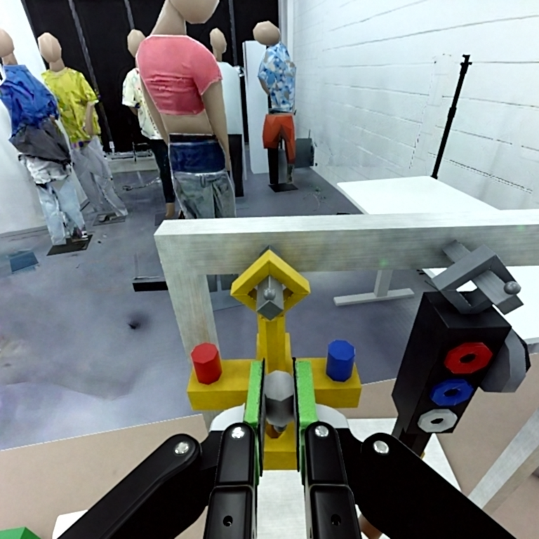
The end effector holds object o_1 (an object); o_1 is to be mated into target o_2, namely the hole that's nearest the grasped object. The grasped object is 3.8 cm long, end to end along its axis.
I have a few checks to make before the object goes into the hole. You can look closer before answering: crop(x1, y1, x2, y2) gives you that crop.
crop(240, 380, 340, 480)
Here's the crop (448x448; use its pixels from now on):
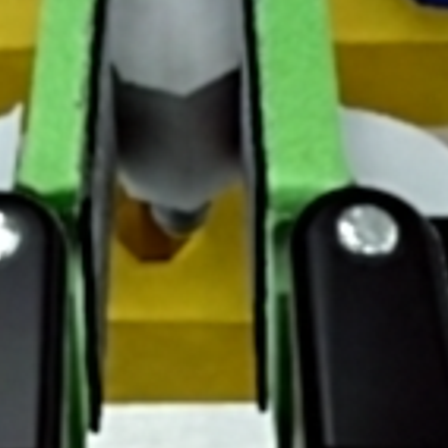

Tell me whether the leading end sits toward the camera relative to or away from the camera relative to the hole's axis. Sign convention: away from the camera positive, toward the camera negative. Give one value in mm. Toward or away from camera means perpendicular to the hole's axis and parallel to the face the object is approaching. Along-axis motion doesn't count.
-2.7

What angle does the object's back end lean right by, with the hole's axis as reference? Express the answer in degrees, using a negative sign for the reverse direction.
-1

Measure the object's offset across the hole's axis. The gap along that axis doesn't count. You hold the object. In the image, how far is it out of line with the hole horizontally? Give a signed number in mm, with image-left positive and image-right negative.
-3.3 mm

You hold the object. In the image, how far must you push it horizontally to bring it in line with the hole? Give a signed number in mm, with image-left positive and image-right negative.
+3.3 mm

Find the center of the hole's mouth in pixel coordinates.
(153, 218)

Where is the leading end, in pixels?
(181, 224)

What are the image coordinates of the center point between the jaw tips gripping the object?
(172, 8)

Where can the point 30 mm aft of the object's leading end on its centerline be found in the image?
(175, 68)

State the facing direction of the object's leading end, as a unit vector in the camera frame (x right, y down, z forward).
[0.04, 0.84, 0.53]

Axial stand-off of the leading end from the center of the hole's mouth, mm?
3.3 mm

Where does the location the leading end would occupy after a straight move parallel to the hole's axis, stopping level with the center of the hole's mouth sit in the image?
(182, 239)
